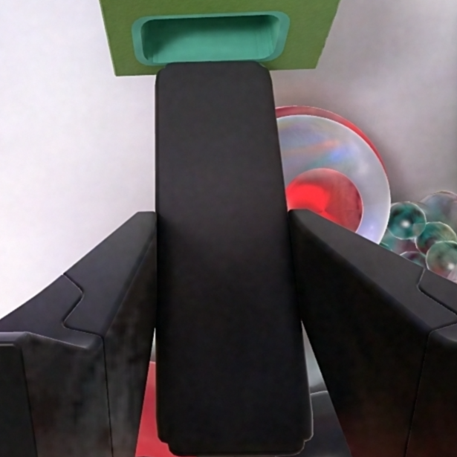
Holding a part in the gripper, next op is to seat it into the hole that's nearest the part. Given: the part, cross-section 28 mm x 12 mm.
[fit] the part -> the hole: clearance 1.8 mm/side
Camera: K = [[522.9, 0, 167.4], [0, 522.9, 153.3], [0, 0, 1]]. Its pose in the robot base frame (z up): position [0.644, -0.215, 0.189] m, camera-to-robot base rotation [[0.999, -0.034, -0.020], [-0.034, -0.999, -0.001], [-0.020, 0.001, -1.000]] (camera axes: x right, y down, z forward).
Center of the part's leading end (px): (211, 70)
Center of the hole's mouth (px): (209, 40)
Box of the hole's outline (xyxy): [139, 14, 283, 63]
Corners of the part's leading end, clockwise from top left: (163, 58), (262, 56), (255, 82), (164, 84)
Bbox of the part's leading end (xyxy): [163, 56, 262, 84]
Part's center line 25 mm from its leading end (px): (216, 161)
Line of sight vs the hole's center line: 50°
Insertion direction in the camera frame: [-0.02, -0.89, 0.46]
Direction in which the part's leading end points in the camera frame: [-0.01, -0.90, 0.44]
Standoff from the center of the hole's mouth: 1.6 mm
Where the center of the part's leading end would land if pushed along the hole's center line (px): (211, 65)
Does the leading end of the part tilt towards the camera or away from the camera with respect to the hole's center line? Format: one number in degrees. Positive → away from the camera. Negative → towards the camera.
-1
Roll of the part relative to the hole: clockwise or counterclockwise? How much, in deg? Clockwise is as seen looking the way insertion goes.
1° clockwise
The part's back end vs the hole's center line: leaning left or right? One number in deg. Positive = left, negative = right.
1
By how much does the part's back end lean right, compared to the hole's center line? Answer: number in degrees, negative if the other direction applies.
-1
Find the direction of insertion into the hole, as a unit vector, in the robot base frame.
[0.00, 0.89, -0.46]
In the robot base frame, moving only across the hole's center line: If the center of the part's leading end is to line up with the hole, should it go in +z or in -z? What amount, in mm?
8.6 mm +z
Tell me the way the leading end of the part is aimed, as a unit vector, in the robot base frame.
[0.01, 0.90, -0.44]
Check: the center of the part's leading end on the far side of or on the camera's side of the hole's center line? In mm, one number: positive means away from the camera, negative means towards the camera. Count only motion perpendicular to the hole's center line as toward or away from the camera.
9.7
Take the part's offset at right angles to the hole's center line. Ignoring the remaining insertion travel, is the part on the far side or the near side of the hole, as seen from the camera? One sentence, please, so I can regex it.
It is on the far side.
